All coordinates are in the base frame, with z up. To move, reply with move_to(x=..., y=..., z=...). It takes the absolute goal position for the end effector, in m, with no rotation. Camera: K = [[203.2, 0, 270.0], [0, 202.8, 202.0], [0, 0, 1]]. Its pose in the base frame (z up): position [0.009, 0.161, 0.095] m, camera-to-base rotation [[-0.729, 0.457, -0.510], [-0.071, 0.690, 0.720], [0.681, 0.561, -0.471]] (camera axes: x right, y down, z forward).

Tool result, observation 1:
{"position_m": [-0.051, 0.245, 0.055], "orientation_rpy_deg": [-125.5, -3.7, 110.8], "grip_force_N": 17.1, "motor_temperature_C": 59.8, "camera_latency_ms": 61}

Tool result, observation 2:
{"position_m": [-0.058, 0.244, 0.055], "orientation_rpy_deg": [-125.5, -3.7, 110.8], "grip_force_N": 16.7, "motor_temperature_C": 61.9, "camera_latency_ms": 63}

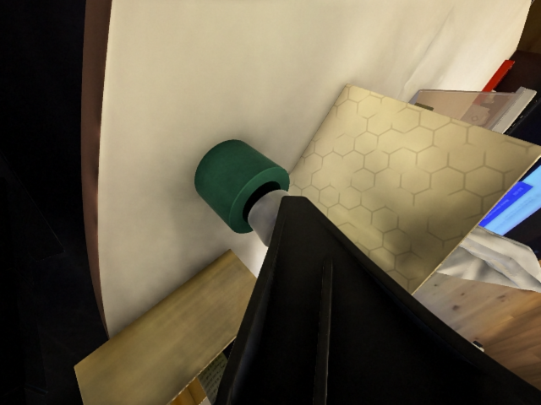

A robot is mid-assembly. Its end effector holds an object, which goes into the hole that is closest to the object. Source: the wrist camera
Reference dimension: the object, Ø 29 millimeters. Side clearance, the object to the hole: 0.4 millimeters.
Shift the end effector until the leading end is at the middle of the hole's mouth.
move_to(x=-0.057, y=0.242, z=0.050)
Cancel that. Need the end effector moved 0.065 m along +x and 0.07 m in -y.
move_to(x=0.007, y=0.174, z=0.055)
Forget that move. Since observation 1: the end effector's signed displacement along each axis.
[-0.007, -0.001, 0.000]
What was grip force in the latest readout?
16.7 N
